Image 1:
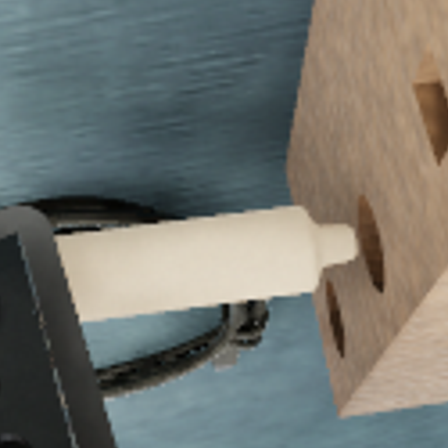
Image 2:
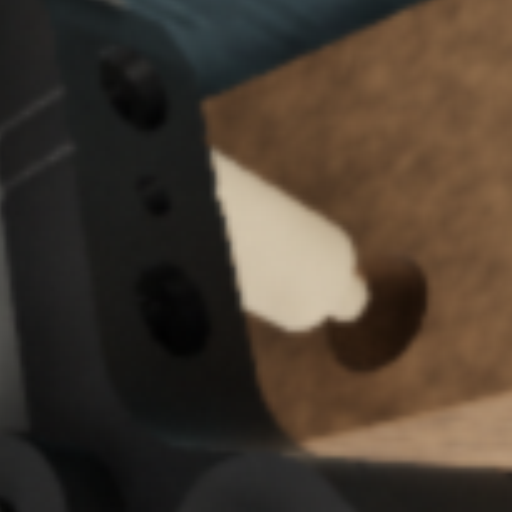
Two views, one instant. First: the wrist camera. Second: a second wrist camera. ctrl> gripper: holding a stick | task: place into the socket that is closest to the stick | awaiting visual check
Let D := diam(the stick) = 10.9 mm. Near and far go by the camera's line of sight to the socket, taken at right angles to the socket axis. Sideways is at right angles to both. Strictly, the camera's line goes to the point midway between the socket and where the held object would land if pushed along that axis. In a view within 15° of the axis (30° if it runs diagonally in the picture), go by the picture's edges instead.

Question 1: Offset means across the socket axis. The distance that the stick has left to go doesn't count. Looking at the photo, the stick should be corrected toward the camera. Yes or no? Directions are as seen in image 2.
Yes
